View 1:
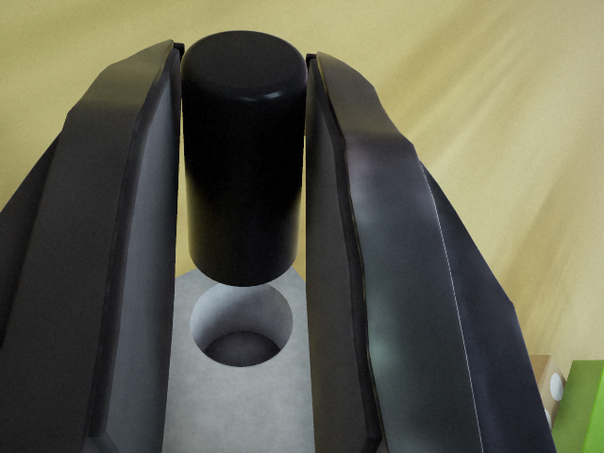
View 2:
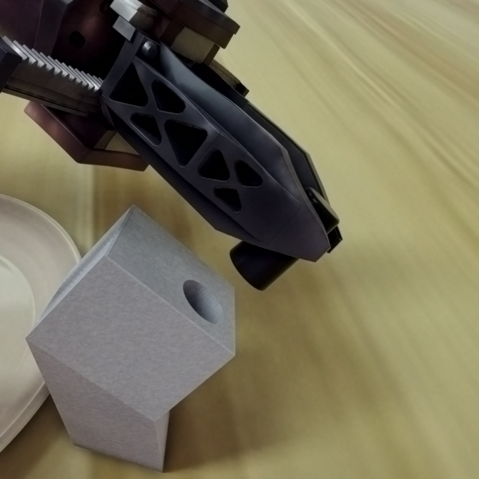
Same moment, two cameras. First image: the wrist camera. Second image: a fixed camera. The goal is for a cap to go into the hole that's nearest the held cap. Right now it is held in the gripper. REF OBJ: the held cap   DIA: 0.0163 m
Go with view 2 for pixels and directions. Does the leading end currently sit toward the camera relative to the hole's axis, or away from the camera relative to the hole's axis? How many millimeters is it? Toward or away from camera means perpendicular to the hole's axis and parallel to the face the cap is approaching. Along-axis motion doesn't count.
0.6 mm toward

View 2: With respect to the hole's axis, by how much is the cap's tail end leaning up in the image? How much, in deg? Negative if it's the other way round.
-1

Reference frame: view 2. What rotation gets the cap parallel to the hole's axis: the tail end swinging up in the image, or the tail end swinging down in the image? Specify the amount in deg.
1° up
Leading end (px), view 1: (244, 243)
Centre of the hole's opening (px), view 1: (242, 320)
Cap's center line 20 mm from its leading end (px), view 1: (244, 136)
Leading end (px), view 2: (247, 269)
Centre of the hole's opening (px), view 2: (203, 301)
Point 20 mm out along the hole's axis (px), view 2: (248, 261)
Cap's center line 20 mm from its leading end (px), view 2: (297, 227)
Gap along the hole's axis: 18.3 mm
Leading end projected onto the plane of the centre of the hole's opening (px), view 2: (207, 306)
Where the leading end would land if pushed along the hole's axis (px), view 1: (243, 310)
